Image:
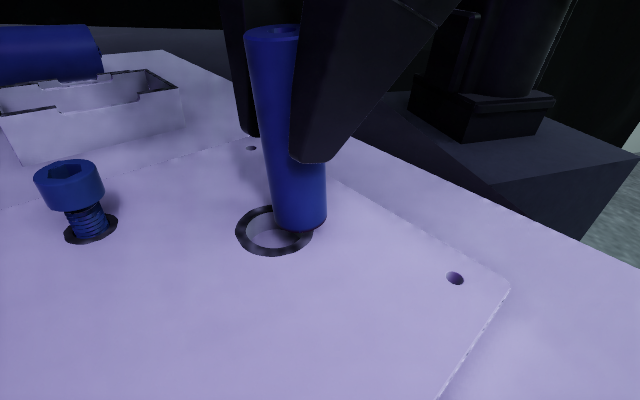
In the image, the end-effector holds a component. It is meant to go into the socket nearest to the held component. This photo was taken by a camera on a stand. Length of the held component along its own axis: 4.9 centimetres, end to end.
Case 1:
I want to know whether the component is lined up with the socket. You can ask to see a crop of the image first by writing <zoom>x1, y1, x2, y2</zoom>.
<zoom>140, 0, 420, 280</zoom>
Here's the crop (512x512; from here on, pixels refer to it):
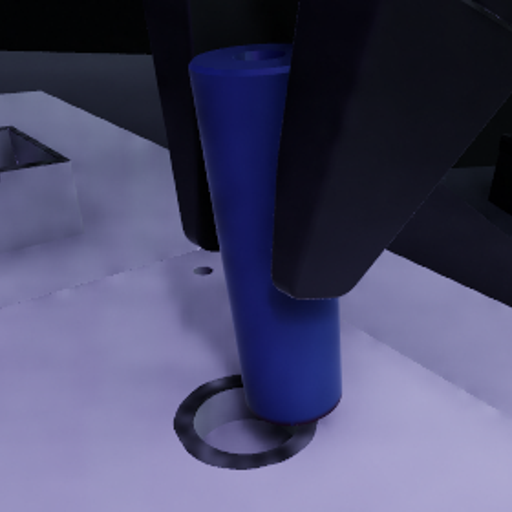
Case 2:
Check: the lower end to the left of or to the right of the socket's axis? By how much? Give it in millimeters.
right, 7.4 mm
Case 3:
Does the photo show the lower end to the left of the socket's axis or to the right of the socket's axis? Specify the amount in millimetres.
right, 7.4 mm
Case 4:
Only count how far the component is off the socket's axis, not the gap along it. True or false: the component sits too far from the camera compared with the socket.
True
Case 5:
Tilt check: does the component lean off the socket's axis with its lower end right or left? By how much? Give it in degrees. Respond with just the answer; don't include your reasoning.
right, 6 deg
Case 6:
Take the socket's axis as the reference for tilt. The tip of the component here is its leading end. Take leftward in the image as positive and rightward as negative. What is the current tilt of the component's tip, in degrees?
-6°
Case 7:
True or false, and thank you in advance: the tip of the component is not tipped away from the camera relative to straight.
False
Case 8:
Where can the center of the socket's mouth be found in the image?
[247, 416]
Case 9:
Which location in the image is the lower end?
[294, 394]
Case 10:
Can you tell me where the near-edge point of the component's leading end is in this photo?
[295, 428]
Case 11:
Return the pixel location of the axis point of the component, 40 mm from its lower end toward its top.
[268, 140]
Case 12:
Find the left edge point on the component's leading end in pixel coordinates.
[246, 398]
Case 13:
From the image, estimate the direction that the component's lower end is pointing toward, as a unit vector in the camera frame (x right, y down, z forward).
[0.04, 0.79, 0.61]
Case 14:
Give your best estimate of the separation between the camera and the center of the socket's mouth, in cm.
9.2 cm
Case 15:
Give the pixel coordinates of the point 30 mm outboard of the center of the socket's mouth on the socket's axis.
[242, 237]
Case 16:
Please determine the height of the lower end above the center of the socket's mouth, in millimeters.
1.6 mm
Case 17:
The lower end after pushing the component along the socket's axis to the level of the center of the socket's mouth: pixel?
[294, 402]
